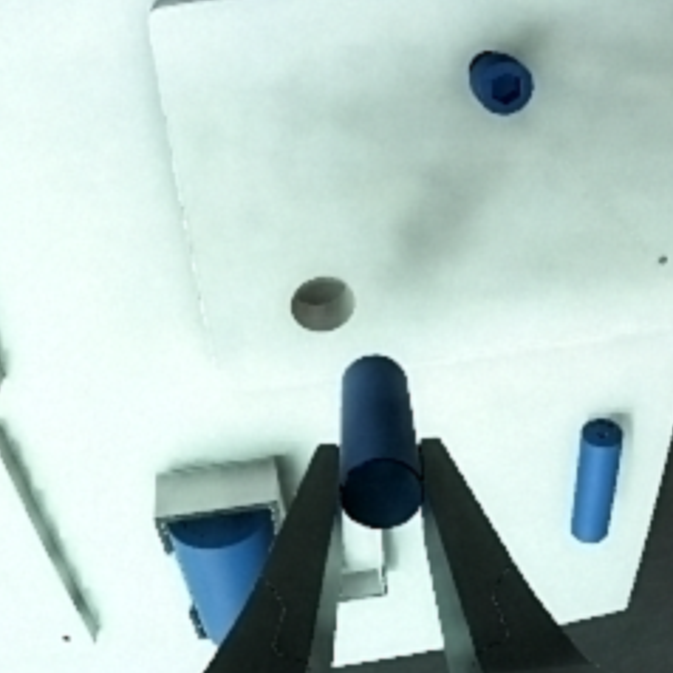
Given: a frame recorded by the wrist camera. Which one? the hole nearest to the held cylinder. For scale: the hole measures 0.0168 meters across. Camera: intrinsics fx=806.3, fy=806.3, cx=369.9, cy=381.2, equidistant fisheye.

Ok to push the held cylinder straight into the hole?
No. Tilt the held cylinder's rear end 5° to the right and 14° further from the camera, pivoting on its leading end. Move the held cylinder 7.7 mm to the left and 9.3 mm nearer to the camera. Then guide it straight in.
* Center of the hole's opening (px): (323,305)
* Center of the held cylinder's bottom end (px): (374,384)
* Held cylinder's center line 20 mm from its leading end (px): (377,423)
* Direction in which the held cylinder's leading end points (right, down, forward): [-0.02, -0.42, 0.91]
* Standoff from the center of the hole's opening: 25.4 mm
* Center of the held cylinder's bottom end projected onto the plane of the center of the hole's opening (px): (358,326)
